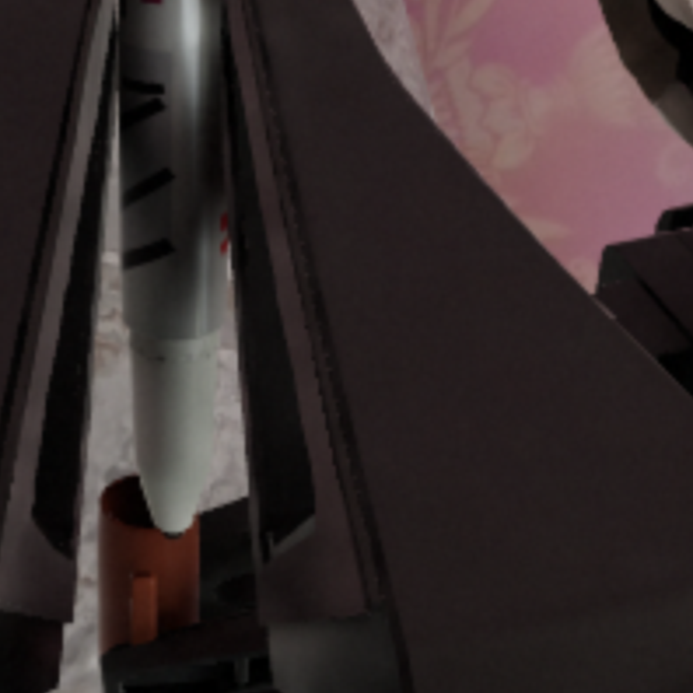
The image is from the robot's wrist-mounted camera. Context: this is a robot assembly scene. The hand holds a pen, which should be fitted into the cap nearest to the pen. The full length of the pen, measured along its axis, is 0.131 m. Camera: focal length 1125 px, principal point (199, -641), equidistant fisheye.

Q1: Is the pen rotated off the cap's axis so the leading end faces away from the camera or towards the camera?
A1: Towards
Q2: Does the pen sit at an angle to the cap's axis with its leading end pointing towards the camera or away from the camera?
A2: Towards
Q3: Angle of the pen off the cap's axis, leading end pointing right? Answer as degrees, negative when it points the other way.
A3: 0
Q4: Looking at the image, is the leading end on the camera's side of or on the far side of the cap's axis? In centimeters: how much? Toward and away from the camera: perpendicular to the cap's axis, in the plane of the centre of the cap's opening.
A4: 0.92 cm to the camera's side
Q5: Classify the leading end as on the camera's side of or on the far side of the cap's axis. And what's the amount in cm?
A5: 0.92 cm to the camera's side
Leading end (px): (172, 538)
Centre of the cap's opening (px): (147, 501)
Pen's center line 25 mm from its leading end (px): (173, 368)
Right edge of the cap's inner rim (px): (191, 501)
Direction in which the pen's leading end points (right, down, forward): [-0.01, 0.95, -0.31]
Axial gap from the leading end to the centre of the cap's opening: 0.29 cm
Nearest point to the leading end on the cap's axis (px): (147, 485)
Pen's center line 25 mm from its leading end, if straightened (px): (175, 382)
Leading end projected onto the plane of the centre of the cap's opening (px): (172, 553)
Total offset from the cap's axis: 0.96 cm
